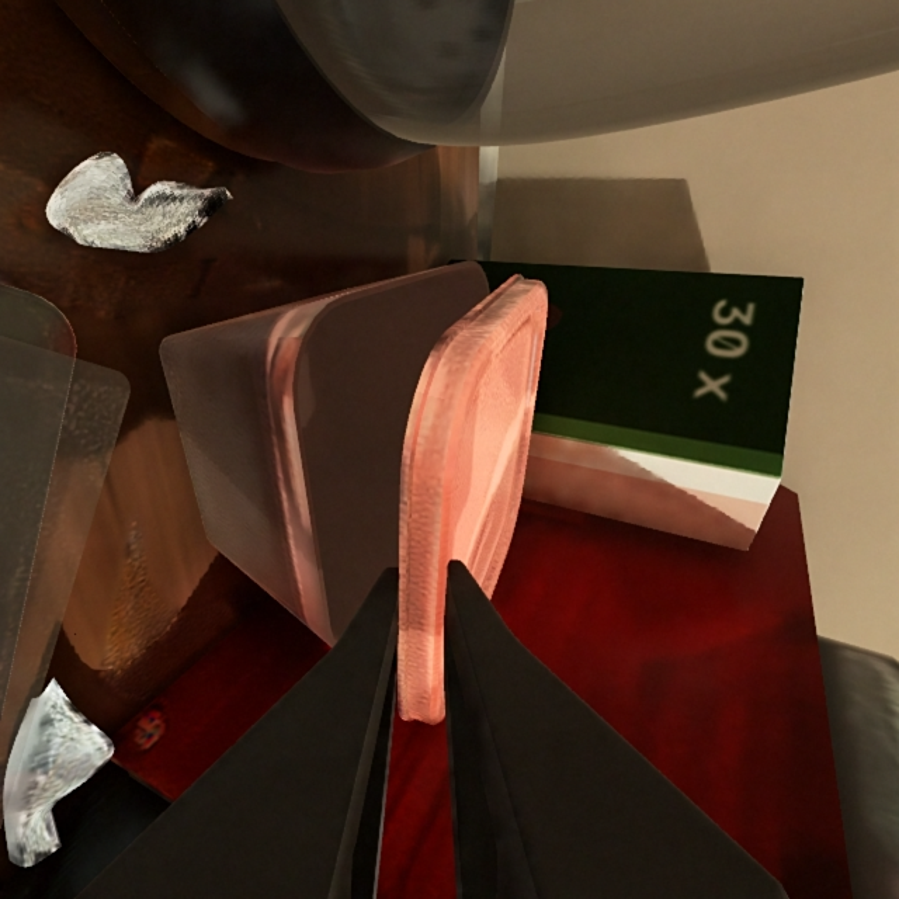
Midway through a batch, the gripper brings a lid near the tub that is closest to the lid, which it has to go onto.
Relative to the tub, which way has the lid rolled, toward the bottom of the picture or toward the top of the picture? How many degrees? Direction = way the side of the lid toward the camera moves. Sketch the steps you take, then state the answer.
Across its leading end, its midline runs from (459, 609) to (486, 297)
Matched to the tub, that would run from (458, 611) to (487, 296)
So it's rolled about 1° toward the bottom of the picture
=> Down, 1 degree

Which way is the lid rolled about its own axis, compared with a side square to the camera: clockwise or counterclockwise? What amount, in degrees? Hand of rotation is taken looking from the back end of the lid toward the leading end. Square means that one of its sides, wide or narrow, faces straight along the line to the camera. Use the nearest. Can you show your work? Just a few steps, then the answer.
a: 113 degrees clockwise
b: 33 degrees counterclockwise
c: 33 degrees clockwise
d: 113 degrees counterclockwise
Across its leading end, its midline runs from (459, 609) to (486, 297)
Square to the camera, that would run from (432, 657) to (508, 305)
So it's rolled about 33° counterclockwise
=> b

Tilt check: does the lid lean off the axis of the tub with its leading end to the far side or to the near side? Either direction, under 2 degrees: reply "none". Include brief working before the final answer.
Leading end at (470, 478)
10 mm back along its center line: (504, 486)
If it were straight, that would be at (502, 486)
The difference has a component of 1.8 px to the far side
At about 1.07 px/mm, that's 1.8 / 1.07 = 1.7 mm
Its back end leans asin(1.7 / 10) = 10° that way, so its leading end points to the near side
=> Near side

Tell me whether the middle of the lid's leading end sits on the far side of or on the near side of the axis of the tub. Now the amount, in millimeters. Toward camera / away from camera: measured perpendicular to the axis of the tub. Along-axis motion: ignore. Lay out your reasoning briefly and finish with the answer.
Leading end at (470, 478), tub at (422, 444)
Gap along the axis ≈ 15.9 mm
Pushed straight on, it lands at (423, 467)
Its miss has a component of 6.2 px to the far side
Scale that way ≈ 1.49 px/mm
Offset = 6.2 / 1.49 = 4.2 mm
=> Far side, 4.2 mm

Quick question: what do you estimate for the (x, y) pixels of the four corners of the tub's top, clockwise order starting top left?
(277, 311), (492, 252), (486, 502), (334, 687)

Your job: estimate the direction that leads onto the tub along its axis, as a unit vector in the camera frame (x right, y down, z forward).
[-0.89, -0.19, 0.41]

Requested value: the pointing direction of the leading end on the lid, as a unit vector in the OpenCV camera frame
[-0.95, -0.19, 0.25]

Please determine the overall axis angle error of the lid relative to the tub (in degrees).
10 degrees
